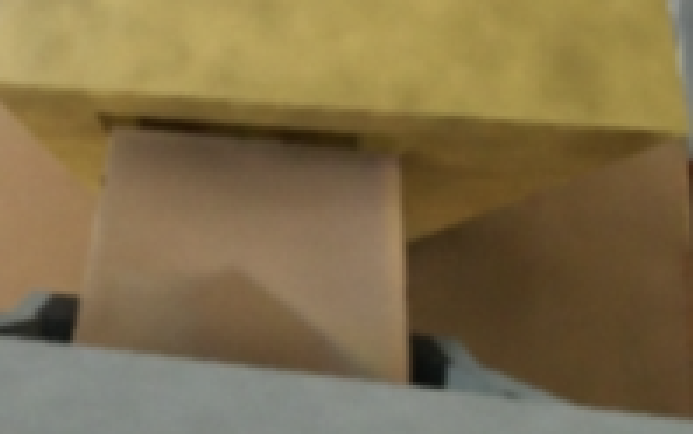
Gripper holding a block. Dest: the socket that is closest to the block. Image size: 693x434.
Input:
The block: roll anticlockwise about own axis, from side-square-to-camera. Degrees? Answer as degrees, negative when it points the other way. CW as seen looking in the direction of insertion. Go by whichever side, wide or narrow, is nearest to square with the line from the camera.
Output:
-1
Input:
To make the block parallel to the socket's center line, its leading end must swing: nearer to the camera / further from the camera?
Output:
nearer
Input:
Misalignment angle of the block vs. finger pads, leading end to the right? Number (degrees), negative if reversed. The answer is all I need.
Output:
+1
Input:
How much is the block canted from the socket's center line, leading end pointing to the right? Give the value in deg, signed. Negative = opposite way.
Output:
+1
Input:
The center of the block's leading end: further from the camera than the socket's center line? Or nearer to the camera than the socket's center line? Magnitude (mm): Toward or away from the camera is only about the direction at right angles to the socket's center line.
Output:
Unclear from this view: somewhere between 5.0 mm nearer and 11.0 mm further. A closer look or another angle would help.
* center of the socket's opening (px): x=246, y=160
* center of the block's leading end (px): x=246, y=184
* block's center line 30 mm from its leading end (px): x=236, y=316
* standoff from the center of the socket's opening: 4.7 mm
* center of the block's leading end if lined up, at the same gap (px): x=245, y=180
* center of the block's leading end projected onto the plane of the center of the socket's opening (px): x=247, y=165
